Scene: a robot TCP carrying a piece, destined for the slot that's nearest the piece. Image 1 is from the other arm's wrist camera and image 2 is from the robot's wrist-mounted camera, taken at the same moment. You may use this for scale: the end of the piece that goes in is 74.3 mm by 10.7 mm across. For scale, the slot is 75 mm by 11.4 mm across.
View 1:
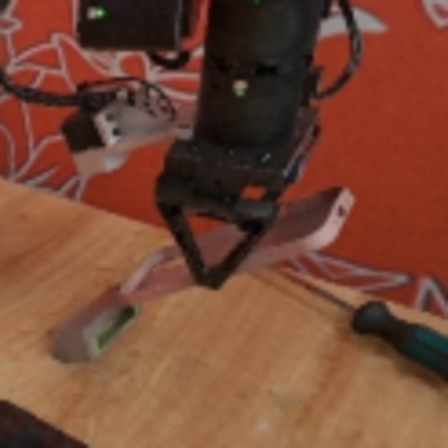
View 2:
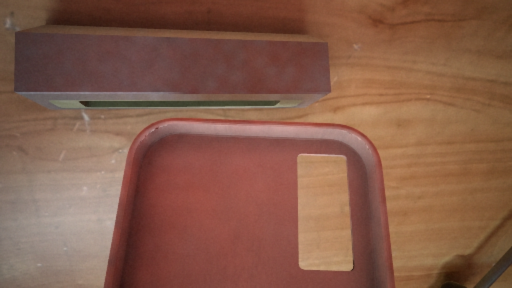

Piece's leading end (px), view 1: [133, 280]
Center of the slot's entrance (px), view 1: [116, 324]
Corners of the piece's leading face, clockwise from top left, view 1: [143, 256], [151, 267], [122, 305], [114, 294]
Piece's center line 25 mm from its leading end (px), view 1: [161, 271]
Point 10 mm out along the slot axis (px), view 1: [129, 324]
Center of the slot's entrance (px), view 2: [185, 103]
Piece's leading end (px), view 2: [256, 125]
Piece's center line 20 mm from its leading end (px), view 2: [253, 187]
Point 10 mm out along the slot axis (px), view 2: [186, 129]
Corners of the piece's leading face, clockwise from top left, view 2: [156, 115], [355, 122], [346, 135], [164, 129]
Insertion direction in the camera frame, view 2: [-0.05, -1.00, 0.09]
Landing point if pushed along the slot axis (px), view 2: [254, 84]
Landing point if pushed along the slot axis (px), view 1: [116, 281]

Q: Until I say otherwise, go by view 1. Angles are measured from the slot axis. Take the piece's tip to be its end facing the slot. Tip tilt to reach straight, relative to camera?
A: 12° toward the camera.

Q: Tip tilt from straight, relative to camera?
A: 12° away from the camera.

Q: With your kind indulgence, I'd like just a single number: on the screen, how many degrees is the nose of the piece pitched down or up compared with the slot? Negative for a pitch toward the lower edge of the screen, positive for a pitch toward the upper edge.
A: -12°

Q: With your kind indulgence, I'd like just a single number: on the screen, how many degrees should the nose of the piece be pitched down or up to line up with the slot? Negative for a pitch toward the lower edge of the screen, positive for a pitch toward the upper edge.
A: +12°

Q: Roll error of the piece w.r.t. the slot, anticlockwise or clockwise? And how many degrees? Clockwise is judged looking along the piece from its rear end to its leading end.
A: 10° anticlockwise

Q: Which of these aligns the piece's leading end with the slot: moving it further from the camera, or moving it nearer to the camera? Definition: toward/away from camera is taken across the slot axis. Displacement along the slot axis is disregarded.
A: Nearer
